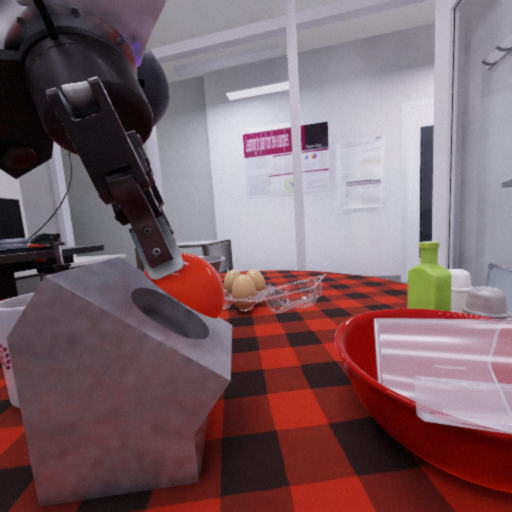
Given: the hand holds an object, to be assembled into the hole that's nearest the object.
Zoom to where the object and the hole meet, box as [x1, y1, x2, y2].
[90, 230, 230, 370]
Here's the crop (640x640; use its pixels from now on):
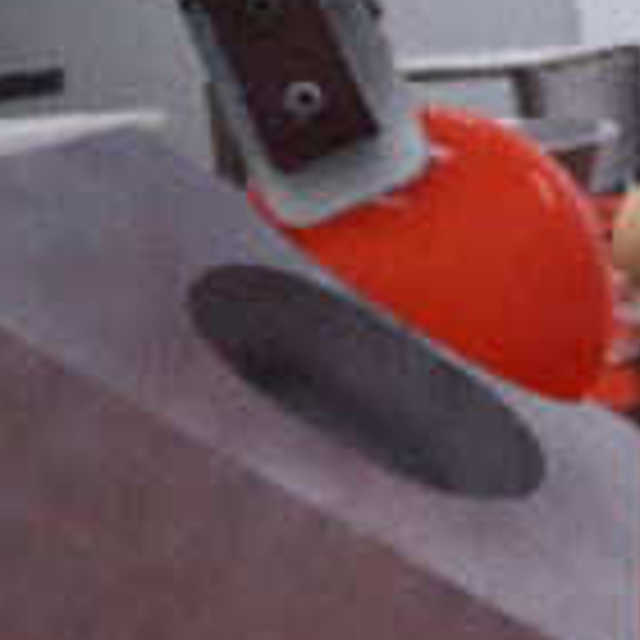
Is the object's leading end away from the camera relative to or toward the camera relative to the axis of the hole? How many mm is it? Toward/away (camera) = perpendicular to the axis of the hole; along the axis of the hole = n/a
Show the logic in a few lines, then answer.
Leading end at [418, 296], hole at [375, 379]
Gap along the axis ≈ 15.6 mm
Pushed straight in, it lands at [364, 379]
Its miss has a component of 4.9 px toward the camera
Scale that way ≈ 2.77 px/mm
Offset = 4.9 / 2.77 = 1.8 mm
Answer: toward, 1.8 mm
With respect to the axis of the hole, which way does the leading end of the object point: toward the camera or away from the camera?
toward
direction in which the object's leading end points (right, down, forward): [-0.56, 0.82, -0.08]
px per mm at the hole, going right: 6.5
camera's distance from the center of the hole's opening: 19.0 cm
